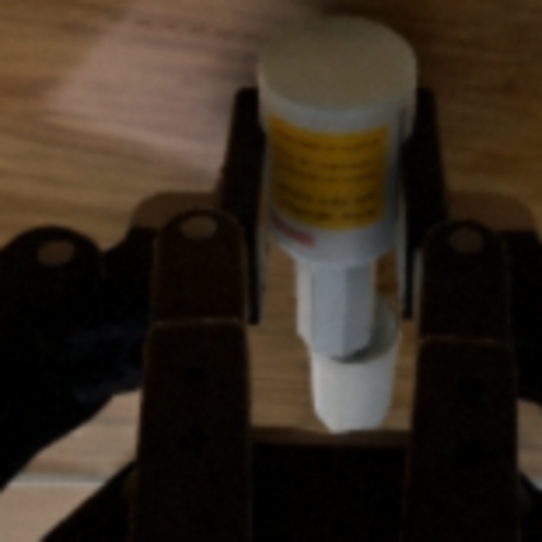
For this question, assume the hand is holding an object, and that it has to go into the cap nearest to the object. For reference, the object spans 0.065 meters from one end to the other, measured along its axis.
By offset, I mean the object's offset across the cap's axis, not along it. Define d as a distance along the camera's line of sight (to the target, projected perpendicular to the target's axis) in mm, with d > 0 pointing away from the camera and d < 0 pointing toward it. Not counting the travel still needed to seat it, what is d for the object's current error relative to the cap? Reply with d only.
-7

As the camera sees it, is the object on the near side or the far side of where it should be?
the near side

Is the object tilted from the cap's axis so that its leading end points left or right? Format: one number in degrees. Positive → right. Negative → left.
0

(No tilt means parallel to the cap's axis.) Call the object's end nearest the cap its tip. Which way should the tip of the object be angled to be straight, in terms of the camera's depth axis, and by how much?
Away from the camera, 5°

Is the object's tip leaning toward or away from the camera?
It's leaning toward the camera.

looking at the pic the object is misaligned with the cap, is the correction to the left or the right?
to the right

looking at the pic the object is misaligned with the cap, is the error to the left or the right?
to the left
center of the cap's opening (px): [353, 322]
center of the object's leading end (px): [336, 326]
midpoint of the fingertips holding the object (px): [337, 129]
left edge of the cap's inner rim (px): [313, 321]
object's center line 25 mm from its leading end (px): [336, 235]
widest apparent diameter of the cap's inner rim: 81 px
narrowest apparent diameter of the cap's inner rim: 67 px
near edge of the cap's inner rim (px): [353, 357]
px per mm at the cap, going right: 4.9
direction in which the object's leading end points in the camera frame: [0.00, 0.81, 0.58]
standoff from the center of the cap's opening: 8 mm
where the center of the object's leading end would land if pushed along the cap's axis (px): [335, 351]
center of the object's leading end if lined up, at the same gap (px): [354, 296]
